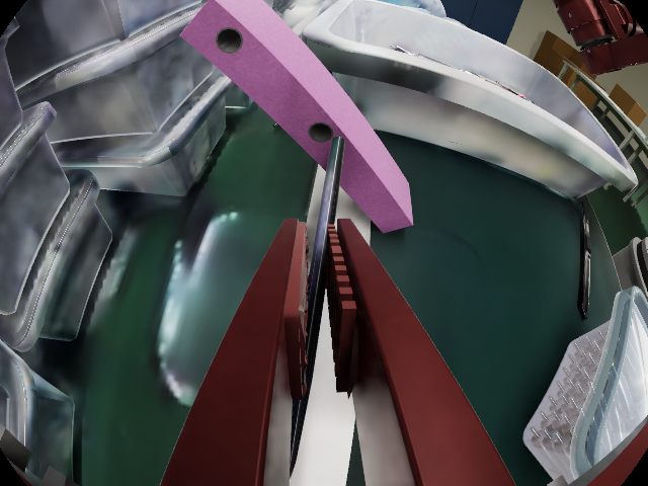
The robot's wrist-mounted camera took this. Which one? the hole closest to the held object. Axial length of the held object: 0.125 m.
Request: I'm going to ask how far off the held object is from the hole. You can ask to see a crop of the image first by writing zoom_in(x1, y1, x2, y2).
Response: zoom_in(270, 90, 380, 200)
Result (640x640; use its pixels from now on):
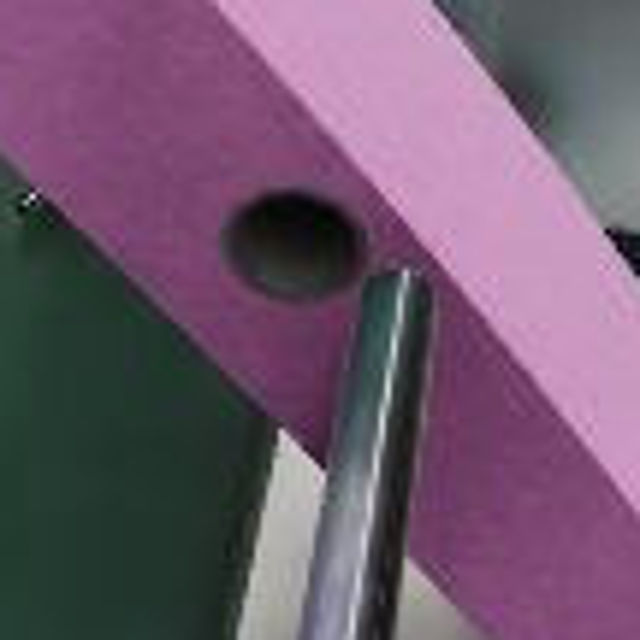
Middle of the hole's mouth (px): (295, 246)
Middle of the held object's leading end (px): (400, 285)
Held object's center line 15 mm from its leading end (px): (375, 451)
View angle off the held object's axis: 47 degrees
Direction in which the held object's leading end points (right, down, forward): [0.14, -0.92, 0.35]
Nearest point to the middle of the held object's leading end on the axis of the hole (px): (289, 272)
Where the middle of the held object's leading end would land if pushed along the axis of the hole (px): (403, 259)
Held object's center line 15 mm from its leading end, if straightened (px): (382, 426)
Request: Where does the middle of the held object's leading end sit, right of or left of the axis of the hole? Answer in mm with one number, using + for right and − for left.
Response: 7.7
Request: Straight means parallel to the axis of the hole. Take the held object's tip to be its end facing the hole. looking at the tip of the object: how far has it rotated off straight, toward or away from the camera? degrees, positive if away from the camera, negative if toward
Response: -9°
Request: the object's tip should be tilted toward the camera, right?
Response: no
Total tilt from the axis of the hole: 10 degrees
